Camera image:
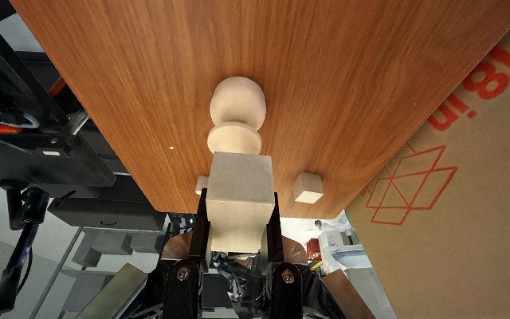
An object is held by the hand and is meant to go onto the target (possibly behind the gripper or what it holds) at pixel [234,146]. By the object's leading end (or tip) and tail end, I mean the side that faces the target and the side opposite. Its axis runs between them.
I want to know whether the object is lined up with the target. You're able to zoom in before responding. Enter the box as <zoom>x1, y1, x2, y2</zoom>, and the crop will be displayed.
<zoom>160, 100, 360, 300</zoom>
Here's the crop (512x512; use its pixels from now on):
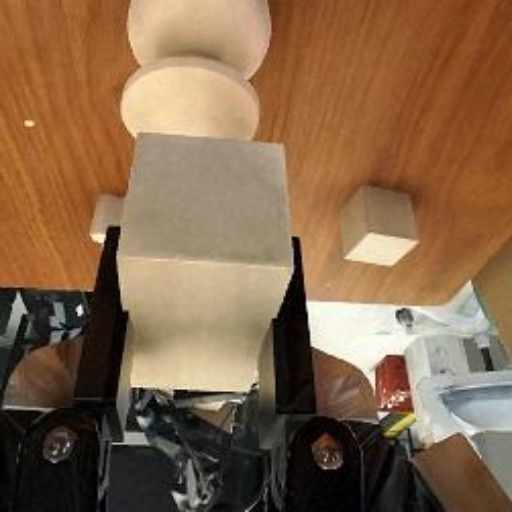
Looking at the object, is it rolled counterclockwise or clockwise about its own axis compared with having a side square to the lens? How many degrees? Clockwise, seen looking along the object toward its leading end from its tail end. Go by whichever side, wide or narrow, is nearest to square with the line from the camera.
clockwise, 1.3°
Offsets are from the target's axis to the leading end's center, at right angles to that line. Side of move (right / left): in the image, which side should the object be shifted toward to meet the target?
Left
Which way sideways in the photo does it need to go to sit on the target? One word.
left
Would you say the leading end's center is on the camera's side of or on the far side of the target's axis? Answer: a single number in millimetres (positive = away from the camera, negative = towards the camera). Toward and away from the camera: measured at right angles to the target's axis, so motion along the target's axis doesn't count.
-6
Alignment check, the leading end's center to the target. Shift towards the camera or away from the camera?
away
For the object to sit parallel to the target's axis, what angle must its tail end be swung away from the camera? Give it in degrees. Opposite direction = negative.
3.7
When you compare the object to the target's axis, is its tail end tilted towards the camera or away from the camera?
towards
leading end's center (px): (202, 223)
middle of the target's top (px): (190, 118)
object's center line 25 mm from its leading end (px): (196, 322)
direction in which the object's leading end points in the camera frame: [0.00, -0.74, 0.67]
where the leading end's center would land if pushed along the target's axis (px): (211, 106)
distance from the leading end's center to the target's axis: 9 mm
